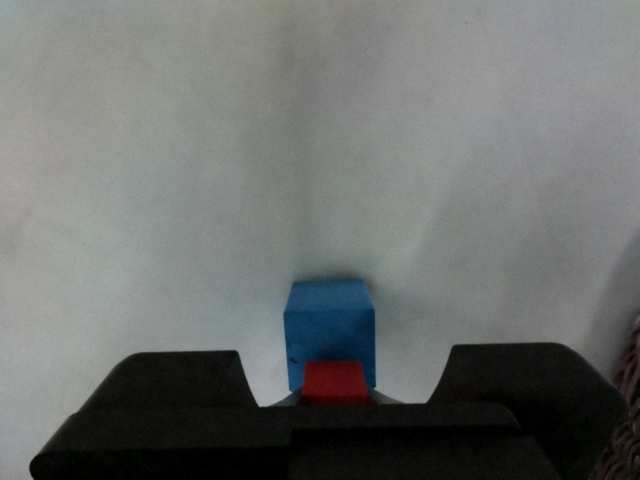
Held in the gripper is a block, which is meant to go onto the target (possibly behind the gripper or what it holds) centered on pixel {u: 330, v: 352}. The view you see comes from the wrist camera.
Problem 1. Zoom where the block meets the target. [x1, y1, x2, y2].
[250, 250, 480, 480]
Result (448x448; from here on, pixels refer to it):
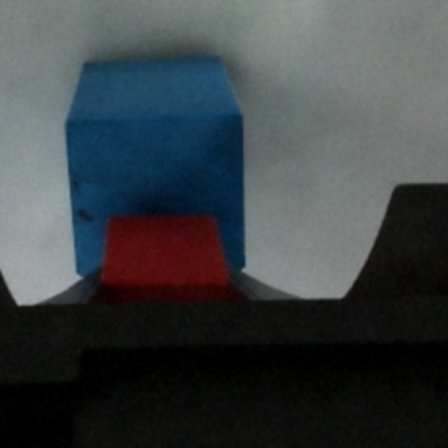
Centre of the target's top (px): (157, 199)
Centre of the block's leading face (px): (161, 266)
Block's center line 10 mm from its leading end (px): (163, 290)
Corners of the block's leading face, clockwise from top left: (108, 214), (214, 214), (214, 316), (110, 316)
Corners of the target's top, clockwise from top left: (62, 121), (243, 113), (246, 273), (75, 279)
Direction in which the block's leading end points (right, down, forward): [0.02, -0.12, 0.99]
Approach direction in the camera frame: [0.01, -0.19, 0.98]
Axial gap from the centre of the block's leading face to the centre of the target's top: 9.7 mm
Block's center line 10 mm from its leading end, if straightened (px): (163, 293)
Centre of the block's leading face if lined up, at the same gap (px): (157, 219)
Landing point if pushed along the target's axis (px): (160, 243)

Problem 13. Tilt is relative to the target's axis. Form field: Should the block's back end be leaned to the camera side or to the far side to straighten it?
The back end should be leaned 4.1° to the far side.

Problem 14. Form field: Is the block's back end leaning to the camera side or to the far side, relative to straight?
The back end leans 4.1° to the camera side.

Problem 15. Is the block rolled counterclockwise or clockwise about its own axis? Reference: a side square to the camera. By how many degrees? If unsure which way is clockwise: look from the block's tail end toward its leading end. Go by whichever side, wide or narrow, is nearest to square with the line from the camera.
Clockwise, 1.9 degrees

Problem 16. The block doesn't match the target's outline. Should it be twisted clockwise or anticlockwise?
anticlockwise

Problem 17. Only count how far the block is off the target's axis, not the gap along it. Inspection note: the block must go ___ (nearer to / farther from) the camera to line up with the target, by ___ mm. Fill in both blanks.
Nearer to, 14.0 mm

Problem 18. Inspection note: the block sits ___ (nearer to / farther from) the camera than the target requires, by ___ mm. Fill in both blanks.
Farther from, 14.0 mm

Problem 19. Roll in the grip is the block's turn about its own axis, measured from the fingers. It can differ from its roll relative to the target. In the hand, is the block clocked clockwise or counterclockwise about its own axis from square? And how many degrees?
Clockwise, 0.8 degrees
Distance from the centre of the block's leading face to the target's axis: 14.0 mm
